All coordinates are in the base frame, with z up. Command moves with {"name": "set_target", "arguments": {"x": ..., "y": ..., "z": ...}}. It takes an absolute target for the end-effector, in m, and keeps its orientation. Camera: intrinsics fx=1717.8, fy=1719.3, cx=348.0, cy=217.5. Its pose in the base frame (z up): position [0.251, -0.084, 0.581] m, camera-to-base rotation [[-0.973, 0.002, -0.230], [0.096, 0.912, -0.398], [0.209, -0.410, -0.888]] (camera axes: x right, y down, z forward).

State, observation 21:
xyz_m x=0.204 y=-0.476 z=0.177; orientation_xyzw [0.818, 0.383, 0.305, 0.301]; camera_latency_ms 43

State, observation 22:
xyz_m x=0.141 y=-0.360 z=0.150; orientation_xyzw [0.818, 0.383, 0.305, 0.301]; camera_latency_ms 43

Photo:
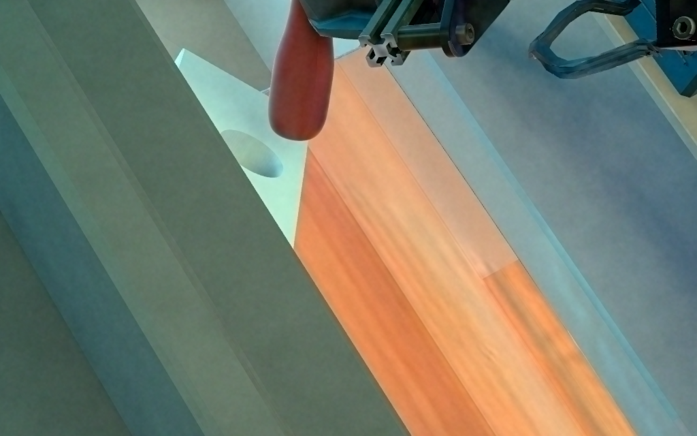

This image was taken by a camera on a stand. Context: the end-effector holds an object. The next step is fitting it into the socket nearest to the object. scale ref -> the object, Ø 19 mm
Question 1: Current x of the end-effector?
0.141 m

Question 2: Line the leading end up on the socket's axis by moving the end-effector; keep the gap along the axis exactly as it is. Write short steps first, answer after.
Now at x=0.141 y=-0.360 z=0.150
Move by x=0.008 y=-0.001 z=0.003
x: 0.141 + 0.008 = 0.149
y: -0.360 - 0.001 = -0.361
z: 0.150 + 0.003 = 0.153
Final answer: {"name": "set_target", "arguments": {"x": 0.149, "y": -0.361, "z": 0.153}}

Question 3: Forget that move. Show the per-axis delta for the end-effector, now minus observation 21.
x=-0.063 y=0.116 z=-0.027
